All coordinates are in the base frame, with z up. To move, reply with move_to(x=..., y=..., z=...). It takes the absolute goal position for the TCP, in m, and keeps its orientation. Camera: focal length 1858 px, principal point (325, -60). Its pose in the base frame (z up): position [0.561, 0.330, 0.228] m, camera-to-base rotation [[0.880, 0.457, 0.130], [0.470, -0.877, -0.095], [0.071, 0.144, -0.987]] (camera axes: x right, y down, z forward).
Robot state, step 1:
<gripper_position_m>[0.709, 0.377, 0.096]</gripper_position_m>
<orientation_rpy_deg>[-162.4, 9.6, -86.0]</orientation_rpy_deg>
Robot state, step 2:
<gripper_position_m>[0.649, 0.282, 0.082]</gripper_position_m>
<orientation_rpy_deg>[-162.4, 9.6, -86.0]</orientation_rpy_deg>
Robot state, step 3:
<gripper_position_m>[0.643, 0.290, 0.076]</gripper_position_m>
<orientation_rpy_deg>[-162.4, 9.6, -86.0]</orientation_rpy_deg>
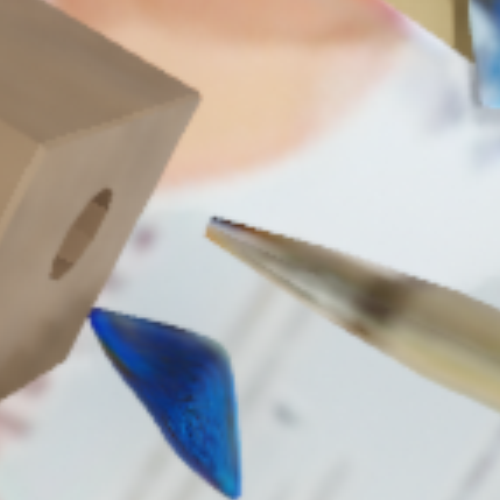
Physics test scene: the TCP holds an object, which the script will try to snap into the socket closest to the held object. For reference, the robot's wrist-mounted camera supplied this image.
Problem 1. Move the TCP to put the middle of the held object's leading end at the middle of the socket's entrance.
move_to(x=0.633, y=0.286, z=0.081)
